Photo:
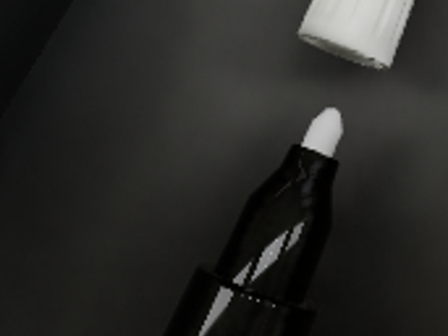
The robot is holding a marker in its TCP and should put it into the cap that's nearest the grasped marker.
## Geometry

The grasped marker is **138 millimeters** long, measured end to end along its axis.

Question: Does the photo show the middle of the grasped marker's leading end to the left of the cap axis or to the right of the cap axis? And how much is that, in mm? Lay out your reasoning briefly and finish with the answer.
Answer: Leading end at (335, 108), cap at (343, 53)
Gap along the axis ≈ 7.1 mm
Pushed straight in, it lands at (355, 57)
Its miss has a component of 13.0 px right
Scale that way ≈ 7.21 px/mm
Offset = 13.0 / 7.21 = 1.8 mm
=> 1.8 mm right
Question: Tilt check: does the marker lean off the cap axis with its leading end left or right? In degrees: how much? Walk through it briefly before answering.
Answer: Leading end at (335, 108)
20 mm back along its center line: (263, 275)
If it were straight, that would be at (270, 272)
The difference has a component of 5.2 px left
At about 8.47 px/mm, that's 5.2 / 8.47 = 0.6 mm
Its back end leans asin(0.6 / 20) = 2° that way, so its leading end points right
=> 2° right
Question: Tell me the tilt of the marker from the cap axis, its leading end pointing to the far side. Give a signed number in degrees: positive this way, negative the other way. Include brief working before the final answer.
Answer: If it were straight, the marker would be seen about 89° from end-on
It's seen about 81° from end-on
Its back end leans 89 - 81 = 8° to the near side, so its leading end points to the far side
=> 8
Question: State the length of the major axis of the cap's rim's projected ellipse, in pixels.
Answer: 83
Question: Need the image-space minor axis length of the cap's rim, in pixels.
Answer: 9
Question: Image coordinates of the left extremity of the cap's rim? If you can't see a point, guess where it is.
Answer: (303, 38)
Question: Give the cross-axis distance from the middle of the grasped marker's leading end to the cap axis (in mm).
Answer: 1.9
